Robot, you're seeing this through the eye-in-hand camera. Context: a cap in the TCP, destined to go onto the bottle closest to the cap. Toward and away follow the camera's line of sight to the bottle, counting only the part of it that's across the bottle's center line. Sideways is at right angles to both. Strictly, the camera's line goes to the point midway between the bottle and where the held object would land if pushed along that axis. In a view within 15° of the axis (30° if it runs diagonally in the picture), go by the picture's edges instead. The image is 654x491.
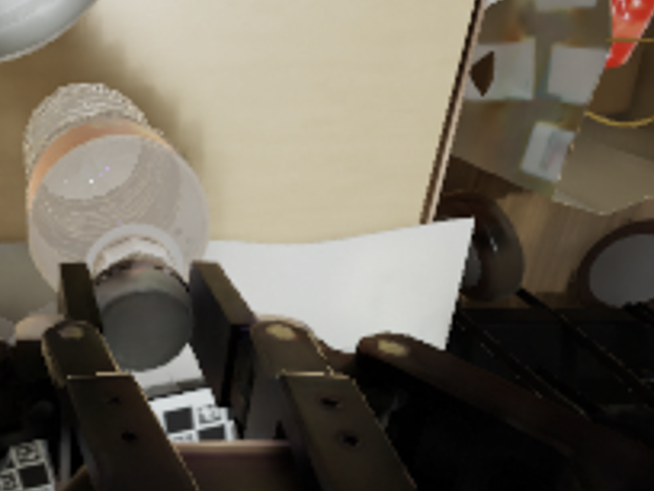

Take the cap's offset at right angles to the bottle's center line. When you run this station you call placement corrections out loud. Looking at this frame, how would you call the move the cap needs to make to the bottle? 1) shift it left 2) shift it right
2
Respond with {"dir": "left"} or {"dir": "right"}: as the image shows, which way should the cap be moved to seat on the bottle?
{"dir": "right"}
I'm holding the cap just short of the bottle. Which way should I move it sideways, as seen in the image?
Right.
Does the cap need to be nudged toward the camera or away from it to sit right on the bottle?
Away from it
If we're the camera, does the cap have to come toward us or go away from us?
away from us
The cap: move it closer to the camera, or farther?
Farther
